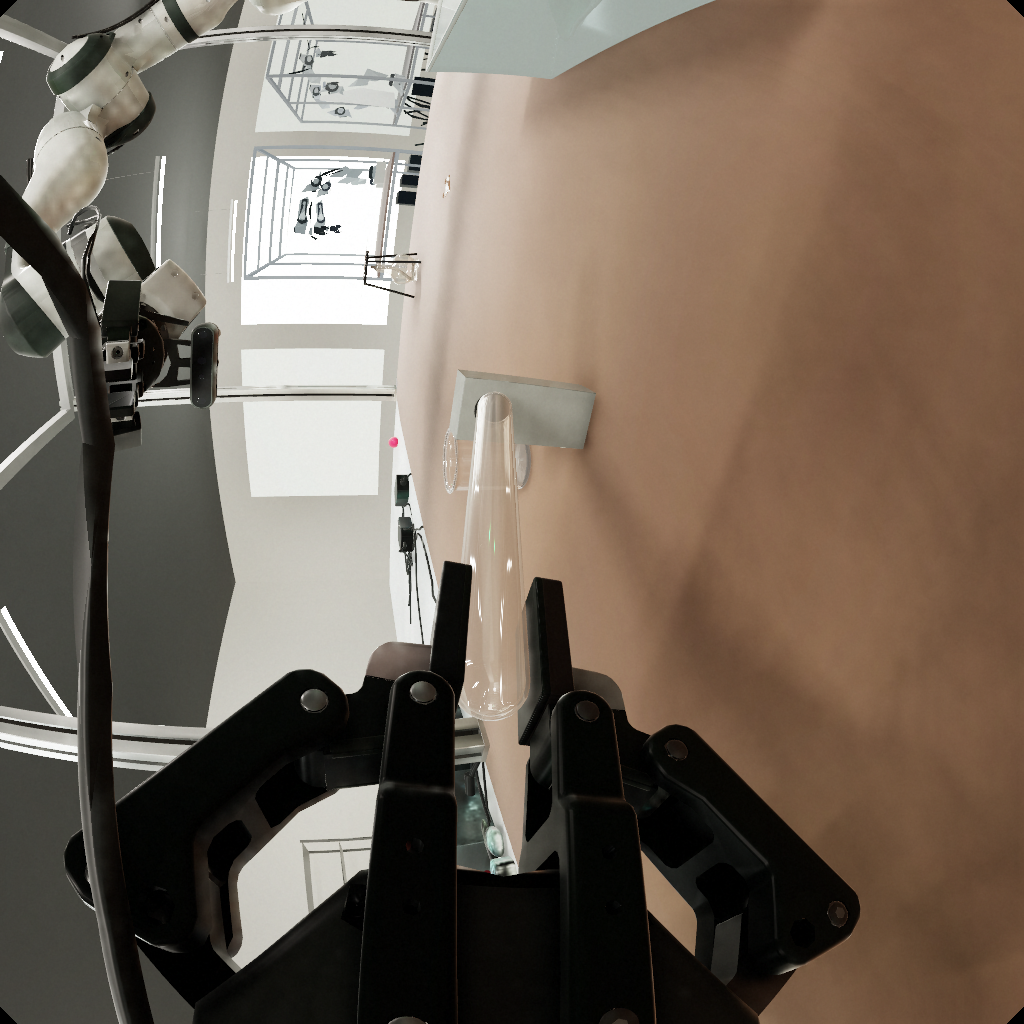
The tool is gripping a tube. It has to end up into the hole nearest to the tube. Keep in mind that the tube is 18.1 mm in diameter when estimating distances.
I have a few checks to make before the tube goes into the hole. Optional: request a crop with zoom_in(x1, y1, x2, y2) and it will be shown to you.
zoom_in(460, 350, 600, 490)
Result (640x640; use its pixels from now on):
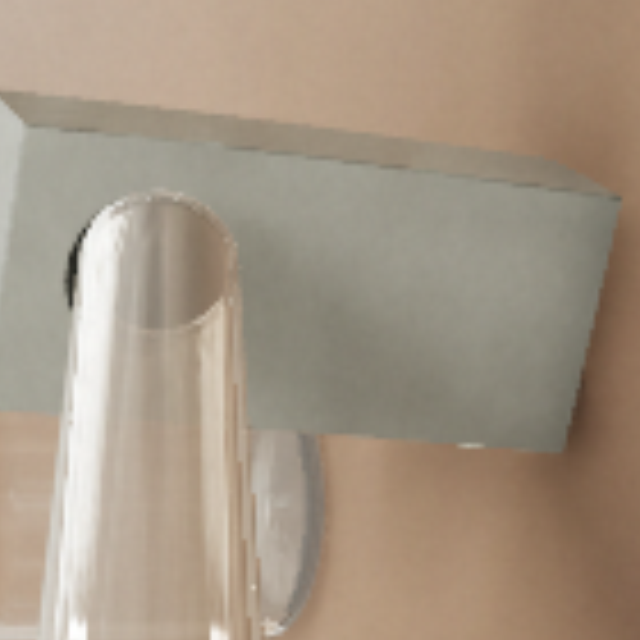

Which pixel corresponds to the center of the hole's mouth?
(147,275)

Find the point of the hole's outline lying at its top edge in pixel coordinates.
(146,194)

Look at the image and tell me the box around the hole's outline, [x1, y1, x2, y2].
[65, 194, 228, 354]

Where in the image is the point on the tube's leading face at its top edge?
(157,189)

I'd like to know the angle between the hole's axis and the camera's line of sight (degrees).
22°

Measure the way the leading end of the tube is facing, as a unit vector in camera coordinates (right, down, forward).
[-0.02, -0.54, 0.84]

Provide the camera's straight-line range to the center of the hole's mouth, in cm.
25.8 cm

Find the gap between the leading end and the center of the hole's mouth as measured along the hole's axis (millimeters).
3 mm

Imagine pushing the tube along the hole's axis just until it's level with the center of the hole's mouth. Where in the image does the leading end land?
(152,258)

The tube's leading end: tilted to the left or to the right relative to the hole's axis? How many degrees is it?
Right, 15°

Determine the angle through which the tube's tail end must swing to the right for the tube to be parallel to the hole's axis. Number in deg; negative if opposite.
+15

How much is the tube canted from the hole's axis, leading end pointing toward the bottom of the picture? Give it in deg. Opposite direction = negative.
-4

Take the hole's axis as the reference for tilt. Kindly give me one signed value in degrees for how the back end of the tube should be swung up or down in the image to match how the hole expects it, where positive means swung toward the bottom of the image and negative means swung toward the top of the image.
-4°

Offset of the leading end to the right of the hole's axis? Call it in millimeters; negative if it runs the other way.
+1
